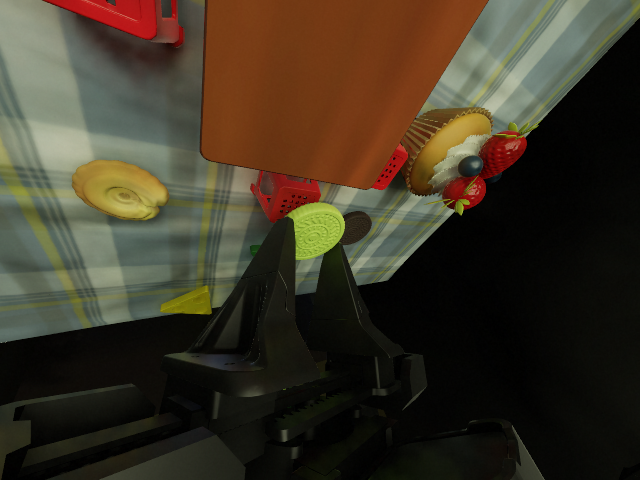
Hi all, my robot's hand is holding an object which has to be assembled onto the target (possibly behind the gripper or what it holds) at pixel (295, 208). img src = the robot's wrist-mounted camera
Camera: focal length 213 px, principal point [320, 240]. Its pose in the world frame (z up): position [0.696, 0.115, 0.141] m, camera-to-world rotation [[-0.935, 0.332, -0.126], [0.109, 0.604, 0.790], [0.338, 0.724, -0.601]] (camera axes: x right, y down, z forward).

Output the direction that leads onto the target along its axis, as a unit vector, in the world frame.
[0.00, 0.00, -1.00]

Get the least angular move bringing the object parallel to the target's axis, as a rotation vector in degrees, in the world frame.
[0, 1, 0]

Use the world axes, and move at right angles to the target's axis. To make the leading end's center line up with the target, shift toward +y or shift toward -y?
-y

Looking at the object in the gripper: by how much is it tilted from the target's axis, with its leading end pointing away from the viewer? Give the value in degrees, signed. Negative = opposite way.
-1

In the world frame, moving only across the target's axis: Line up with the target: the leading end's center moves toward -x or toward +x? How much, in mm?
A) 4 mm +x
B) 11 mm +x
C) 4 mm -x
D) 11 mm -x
A

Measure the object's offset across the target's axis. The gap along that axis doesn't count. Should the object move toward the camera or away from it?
toward

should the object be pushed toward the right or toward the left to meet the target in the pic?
toward the left

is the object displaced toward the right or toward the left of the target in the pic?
toward the right

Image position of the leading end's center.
[309, 229]

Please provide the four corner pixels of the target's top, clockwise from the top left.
[279, 185], [323, 192], [307, 225], [267, 223]

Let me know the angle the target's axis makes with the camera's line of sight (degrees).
43

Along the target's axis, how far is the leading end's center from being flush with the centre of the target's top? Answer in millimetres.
12 mm

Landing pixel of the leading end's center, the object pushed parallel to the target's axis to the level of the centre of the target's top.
[303, 217]

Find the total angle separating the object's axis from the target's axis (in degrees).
1
